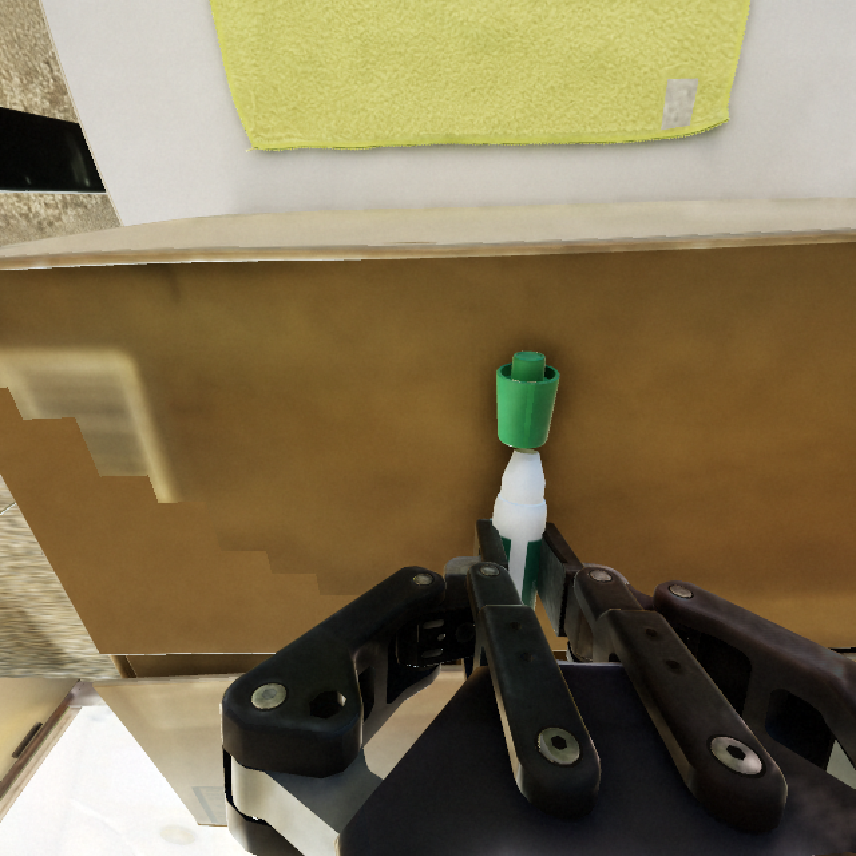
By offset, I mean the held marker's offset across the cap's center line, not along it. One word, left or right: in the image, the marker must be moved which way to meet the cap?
left

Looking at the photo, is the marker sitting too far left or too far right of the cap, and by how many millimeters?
Too far right, 1.9 mm

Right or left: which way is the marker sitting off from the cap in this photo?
right

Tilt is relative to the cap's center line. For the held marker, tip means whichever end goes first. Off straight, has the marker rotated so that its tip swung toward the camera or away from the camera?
Away from the camera

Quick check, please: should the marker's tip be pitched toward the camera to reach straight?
Yes
